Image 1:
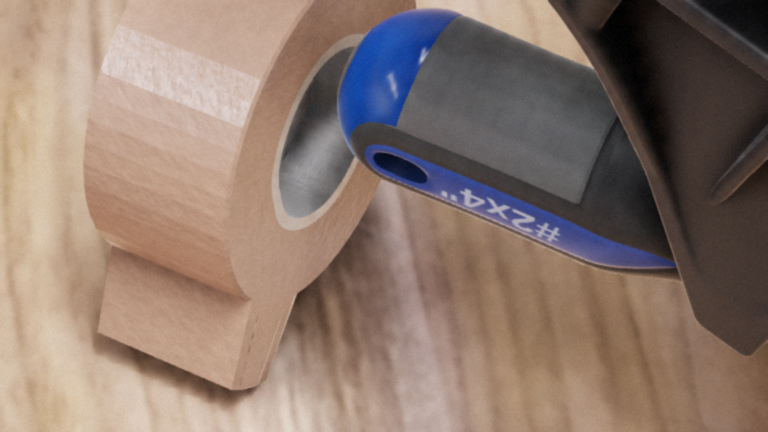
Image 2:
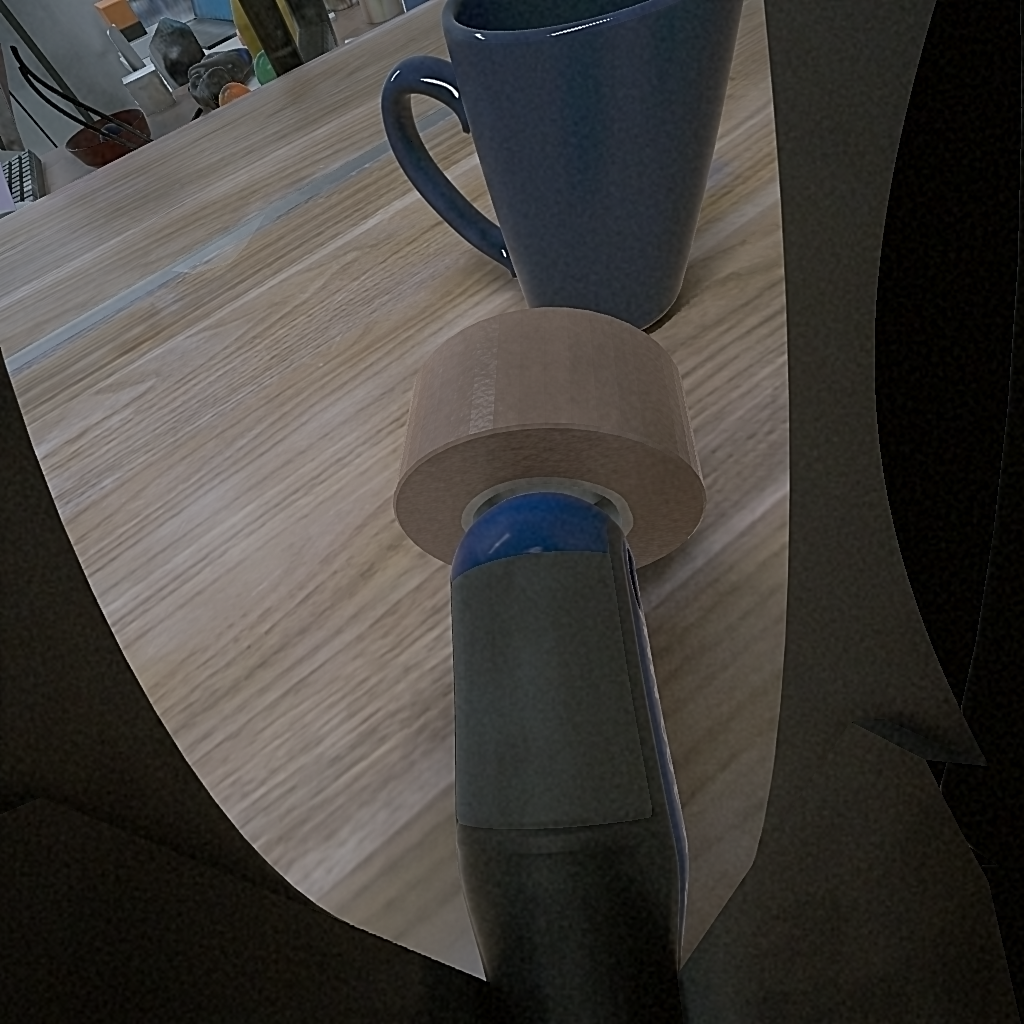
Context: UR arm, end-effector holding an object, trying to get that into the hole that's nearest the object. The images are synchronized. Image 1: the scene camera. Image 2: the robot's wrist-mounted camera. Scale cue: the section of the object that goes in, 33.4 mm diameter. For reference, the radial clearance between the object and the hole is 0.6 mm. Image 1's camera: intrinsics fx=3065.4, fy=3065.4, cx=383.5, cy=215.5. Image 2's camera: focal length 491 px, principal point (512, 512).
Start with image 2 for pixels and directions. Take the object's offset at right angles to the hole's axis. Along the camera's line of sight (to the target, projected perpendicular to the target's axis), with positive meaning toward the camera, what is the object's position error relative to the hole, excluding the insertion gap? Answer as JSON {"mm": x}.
{"mm": 17.8}
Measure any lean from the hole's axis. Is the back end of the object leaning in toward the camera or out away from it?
away
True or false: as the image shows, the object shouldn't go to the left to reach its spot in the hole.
True
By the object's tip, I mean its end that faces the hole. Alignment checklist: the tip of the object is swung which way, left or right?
left
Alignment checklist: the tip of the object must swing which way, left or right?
right
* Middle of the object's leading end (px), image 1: (351, 67)
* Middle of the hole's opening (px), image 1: (326, 132)
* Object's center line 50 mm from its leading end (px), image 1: (596, 169)
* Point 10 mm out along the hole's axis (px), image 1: (372, 150)
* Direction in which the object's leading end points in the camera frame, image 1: [-0.89, -0.38, 0.23]
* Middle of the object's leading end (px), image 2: (534, 504)
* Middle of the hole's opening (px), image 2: (546, 525)
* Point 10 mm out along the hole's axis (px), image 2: (546, 564)
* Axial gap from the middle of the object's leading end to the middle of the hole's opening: 5.3 mm
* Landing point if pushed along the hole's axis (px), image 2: (534, 482)
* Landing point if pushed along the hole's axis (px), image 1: (327, 58)
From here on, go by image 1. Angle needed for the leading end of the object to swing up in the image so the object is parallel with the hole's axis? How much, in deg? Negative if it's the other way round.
-1
